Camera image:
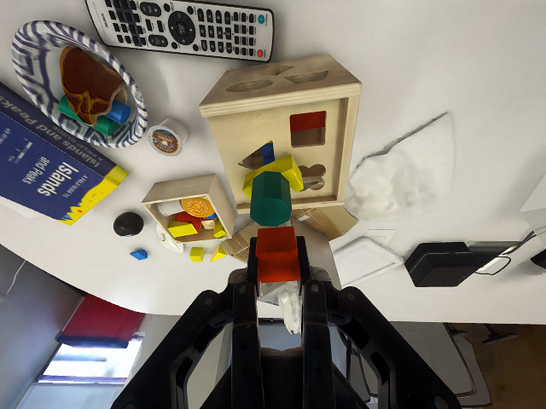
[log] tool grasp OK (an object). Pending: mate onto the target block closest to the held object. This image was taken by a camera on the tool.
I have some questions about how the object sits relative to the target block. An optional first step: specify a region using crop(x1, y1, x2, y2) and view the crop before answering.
crop(220, 160, 340, 280)
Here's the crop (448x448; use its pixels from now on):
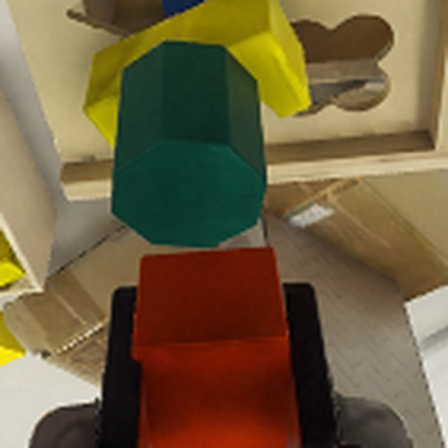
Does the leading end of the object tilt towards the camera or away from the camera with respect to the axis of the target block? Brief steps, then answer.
If it were straight, the object would be seen about 54° from end-on
It's seen about 41° from end-on
Its tail end leans 54 - 41 = 13° towards the camera, so its leading end points away from the camera
=> away
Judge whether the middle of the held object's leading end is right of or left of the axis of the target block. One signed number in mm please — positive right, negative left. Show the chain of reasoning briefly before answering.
Leading end at (212, 303), target block at (188, 199)
Gap along the axis ≈ 29.1 mm
Pushed straight on, it lands at (212, 206)
Its miss has a component of 24.0 px right
Scale that way ≈ 4.03 px/mm
Offset = 24.0 / 4.03 = 6.0 mm
=> 6.0
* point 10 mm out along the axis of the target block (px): (187, 230)
